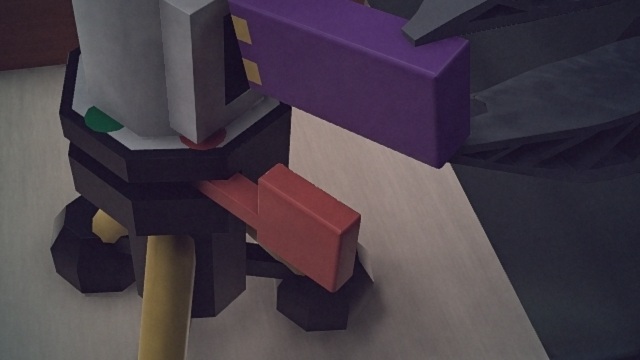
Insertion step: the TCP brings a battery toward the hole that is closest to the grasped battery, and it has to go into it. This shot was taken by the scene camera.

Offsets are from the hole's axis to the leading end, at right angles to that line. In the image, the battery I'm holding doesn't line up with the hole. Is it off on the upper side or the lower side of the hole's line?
upper

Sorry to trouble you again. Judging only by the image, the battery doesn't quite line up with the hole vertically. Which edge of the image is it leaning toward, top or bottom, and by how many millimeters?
Top, 4.8 mm

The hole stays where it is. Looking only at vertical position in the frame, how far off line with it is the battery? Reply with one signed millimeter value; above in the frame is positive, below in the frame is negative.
+4.8 mm

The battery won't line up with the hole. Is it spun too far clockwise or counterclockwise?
It's spun 8° too far counterclockwise.

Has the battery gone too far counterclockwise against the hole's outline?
Yes

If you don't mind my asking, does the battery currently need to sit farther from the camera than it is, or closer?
farther

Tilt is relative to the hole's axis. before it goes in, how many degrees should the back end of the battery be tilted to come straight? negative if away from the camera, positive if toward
-6°

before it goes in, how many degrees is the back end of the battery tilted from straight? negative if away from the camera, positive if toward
+6°

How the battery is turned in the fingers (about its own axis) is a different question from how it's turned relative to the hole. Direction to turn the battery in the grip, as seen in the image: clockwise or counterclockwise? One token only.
clockwise

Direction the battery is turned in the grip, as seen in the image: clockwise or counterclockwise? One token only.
counterclockwise

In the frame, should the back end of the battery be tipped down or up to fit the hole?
down

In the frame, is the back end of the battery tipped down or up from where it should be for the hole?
up

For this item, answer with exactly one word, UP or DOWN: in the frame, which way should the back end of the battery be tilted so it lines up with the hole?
DOWN
